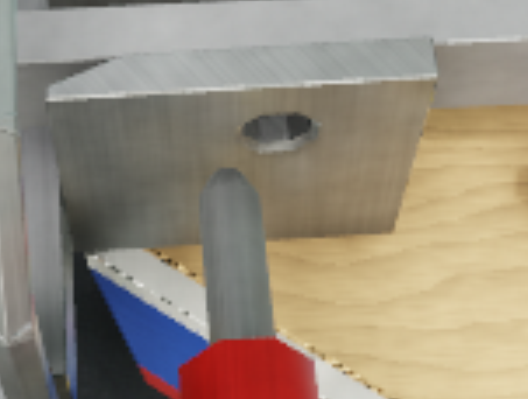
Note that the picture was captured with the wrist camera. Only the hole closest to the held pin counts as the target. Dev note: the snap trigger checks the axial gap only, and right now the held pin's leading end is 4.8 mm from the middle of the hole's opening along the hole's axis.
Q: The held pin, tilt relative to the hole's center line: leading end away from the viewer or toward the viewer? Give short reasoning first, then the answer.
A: If it were straight, the held pin would be seen about 65° from end-on
It's seen about 46° from end-on
Its tail end leans 65 - 46 = 19° toward the viewer, so its leading end points away from the viewer
Answer: away
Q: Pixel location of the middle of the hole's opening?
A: (277, 132)
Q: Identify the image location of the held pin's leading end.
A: (226, 177)
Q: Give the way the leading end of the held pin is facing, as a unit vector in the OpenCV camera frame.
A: [-0.04, -0.69, 0.73]
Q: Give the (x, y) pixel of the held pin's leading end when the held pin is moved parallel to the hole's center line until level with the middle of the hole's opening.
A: (224, 145)
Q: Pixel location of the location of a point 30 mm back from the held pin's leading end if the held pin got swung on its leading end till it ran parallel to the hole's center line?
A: (243, 394)
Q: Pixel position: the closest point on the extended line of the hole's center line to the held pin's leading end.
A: (280, 164)
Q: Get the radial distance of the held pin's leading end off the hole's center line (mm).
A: 7.8 mm
